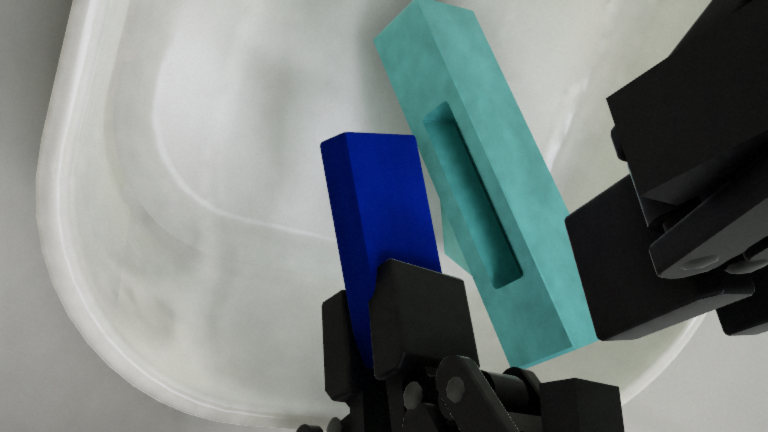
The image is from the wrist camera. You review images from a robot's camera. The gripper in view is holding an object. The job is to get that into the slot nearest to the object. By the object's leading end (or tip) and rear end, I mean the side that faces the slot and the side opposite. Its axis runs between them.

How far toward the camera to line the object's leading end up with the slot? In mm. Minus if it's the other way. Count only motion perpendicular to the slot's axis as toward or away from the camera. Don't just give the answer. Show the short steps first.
Leading end at (422,241), slot at (470,193)
Gap along the axis ≈ 18.4 mm
Pushed straight in, it lands at (477,234)
Its miss has a component of 3.2 px toward the camera
Scale that way ≈ 3.66 px/mm
Offset = 3.2 / 3.66 = 0.9 mm
=> -0.9
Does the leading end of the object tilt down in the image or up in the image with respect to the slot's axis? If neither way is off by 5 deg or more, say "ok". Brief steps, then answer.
Leading end at (422,241)
10 mm back along its center line: (388,246)
If it were straight, that would be at (388,246)
The difference has a component of 0.2 px up in the image
At about 5.27 px/mm, that's 0.2 / 5.27 = 0.0 mm
Its rear end leans asin(0.0 / 10) = 0° that way
=> ok
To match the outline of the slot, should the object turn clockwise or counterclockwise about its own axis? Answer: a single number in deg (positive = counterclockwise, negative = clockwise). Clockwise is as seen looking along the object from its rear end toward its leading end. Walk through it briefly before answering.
Across its leading end, its midline runs from (403,138) to (442,347)
Matched to the slot, that would run from (385,149) to (463,342)
So it's rolled about 15° clockwise
=> 15
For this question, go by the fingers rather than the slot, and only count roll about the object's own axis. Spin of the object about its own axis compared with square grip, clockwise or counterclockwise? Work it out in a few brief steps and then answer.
Across its leading end, its midline runs from (403,138) to (442,347)
Square in the fingers, that would run from (383,150) to (465,341)
So it's rolled about 16° clockwise
=> Clockwise
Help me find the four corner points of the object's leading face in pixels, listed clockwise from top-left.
(389,144), (417,133), (458,346), (428,349)
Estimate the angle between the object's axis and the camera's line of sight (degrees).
41 deg
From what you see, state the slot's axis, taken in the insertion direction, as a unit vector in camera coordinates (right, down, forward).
[0.70, -0.06, 0.71]
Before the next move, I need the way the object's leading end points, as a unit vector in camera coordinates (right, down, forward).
[0.69, -0.06, 0.72]
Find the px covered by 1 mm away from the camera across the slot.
3.6
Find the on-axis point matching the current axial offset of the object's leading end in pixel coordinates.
(414,196)
